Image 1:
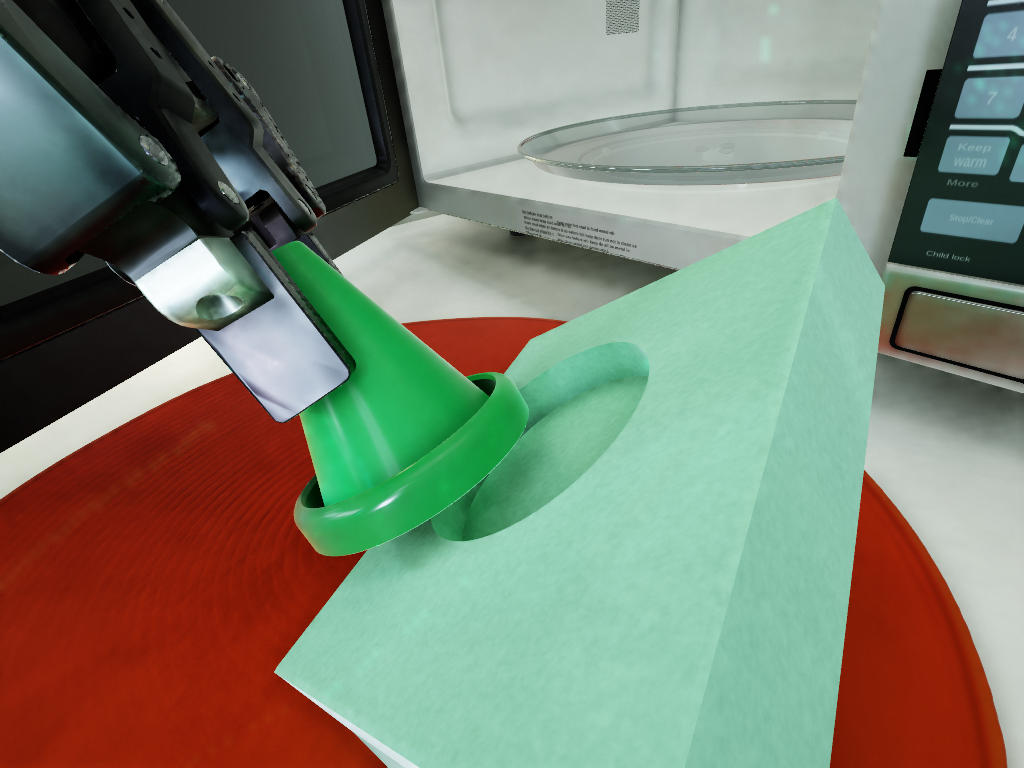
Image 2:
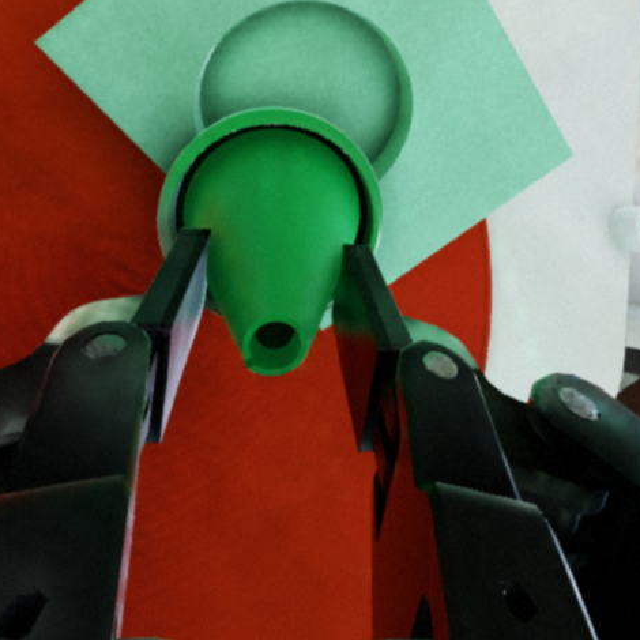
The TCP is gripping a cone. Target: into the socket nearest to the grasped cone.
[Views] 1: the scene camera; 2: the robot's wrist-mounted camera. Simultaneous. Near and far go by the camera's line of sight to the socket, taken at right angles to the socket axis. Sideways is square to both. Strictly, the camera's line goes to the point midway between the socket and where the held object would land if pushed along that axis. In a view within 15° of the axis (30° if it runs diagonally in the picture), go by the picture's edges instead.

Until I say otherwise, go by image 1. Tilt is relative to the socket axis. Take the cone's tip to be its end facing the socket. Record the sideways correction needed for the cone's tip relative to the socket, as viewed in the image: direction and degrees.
Right, 10°

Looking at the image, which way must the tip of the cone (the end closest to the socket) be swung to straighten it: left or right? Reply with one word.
right

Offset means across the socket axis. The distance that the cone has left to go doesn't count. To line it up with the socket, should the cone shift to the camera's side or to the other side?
the camera's side

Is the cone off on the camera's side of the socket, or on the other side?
the other side

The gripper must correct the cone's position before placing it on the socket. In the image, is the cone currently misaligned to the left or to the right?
To the left

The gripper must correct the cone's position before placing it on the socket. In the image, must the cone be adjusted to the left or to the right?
To the right
